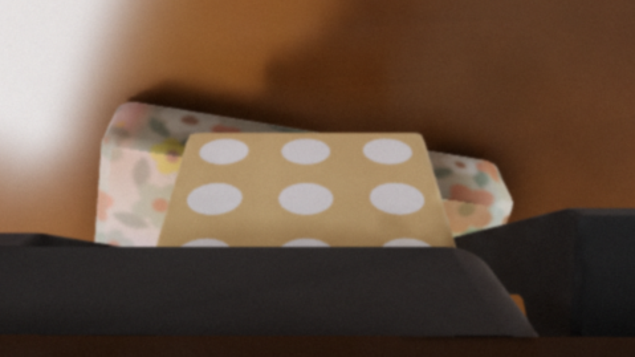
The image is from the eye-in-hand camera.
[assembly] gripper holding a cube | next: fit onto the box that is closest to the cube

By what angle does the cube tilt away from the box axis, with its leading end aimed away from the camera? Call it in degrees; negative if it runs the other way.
0
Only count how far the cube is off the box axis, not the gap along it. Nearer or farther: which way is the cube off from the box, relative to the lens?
Nearer
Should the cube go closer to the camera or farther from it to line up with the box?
Farther
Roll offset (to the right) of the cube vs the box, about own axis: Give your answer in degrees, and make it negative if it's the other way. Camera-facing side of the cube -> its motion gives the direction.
-11
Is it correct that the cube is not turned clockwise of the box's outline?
Yes
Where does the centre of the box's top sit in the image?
(297,252)
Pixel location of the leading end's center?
(305,225)
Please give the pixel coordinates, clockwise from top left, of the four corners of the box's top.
(102,136), (517,202), (456,348), (90,300)
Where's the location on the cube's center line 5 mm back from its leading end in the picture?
(305,237)
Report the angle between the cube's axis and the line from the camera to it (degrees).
37°
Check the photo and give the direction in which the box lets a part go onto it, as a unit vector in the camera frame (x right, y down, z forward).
[-0.02, -0.48, 0.88]
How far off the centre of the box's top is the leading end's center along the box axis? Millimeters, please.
4.7 mm
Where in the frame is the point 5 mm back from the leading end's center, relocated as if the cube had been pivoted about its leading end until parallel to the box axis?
(306,237)
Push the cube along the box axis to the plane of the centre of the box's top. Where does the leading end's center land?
(305,213)
